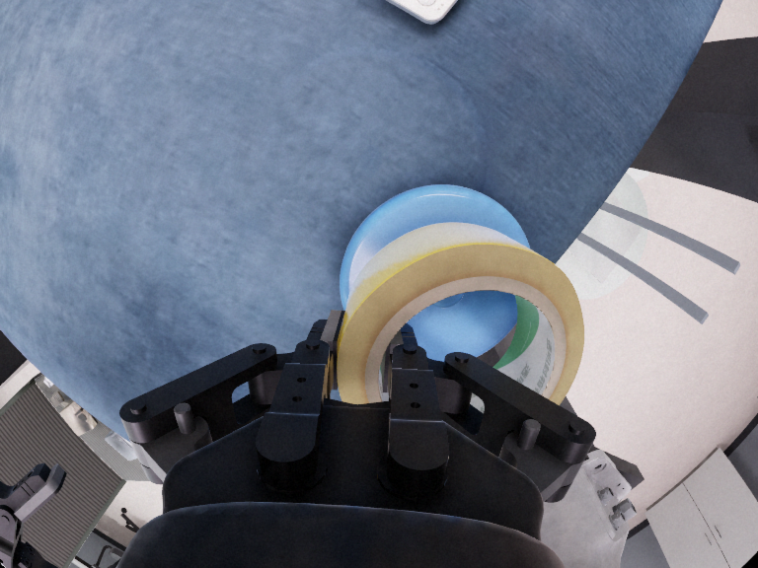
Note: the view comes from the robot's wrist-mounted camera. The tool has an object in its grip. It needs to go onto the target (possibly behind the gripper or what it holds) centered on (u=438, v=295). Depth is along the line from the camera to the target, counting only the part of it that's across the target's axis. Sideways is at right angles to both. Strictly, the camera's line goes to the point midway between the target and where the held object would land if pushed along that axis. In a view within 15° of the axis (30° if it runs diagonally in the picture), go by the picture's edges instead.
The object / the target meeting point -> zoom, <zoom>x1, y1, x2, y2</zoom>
<zoom>310, 160, 650, 500</zoom>
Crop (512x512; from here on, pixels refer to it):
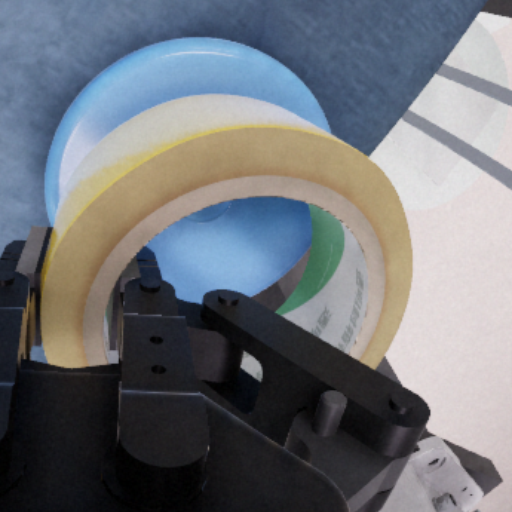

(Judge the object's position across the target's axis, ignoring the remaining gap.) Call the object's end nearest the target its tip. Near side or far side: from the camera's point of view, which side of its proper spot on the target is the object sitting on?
Far side

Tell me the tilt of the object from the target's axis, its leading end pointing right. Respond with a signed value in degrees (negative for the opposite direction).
-3

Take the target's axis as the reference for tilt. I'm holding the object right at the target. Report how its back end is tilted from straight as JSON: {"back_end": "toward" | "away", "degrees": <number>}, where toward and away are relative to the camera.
{"back_end": "toward", "degrees": 3}

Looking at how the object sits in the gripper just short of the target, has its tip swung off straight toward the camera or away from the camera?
Its tip has swung 3° away from the camera.

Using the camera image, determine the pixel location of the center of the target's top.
(193, 205)

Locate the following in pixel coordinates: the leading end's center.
(209, 247)

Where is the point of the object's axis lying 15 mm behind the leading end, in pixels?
(218, 268)

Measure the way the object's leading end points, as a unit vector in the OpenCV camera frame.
[-0.01, -0.34, 0.94]

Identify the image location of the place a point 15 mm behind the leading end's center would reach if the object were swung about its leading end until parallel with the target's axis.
(216, 270)

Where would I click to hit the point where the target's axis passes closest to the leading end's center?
(196, 213)

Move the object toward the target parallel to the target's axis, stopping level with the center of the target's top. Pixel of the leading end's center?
(206, 238)
